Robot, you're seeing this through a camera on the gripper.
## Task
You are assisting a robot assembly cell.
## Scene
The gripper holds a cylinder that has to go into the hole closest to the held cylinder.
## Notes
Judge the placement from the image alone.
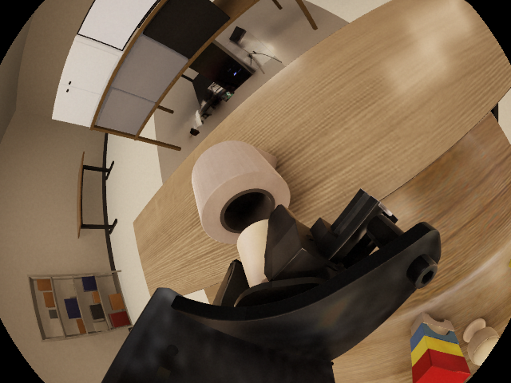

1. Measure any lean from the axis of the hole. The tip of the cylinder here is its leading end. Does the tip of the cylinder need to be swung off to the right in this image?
No.
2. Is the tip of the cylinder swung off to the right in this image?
Yes.
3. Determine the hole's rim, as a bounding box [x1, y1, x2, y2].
[224, 192, 271, 230]
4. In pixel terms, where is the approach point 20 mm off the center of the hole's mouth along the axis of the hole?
(261, 237)
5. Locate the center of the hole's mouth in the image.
(248, 212)
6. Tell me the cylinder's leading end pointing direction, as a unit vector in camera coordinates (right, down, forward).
[-0.28, -0.52, 0.81]
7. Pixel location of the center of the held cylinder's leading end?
(263, 239)
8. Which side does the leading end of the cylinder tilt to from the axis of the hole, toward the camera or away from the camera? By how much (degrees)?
away, 6.4°
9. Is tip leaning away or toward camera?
away
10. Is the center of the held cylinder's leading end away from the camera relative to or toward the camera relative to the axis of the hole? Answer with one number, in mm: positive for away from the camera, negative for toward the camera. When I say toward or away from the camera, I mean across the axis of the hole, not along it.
2.4
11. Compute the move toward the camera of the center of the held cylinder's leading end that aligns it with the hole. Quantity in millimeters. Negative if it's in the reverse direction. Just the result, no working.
2.4
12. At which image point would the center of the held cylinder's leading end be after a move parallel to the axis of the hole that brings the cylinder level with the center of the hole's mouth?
(249, 215)
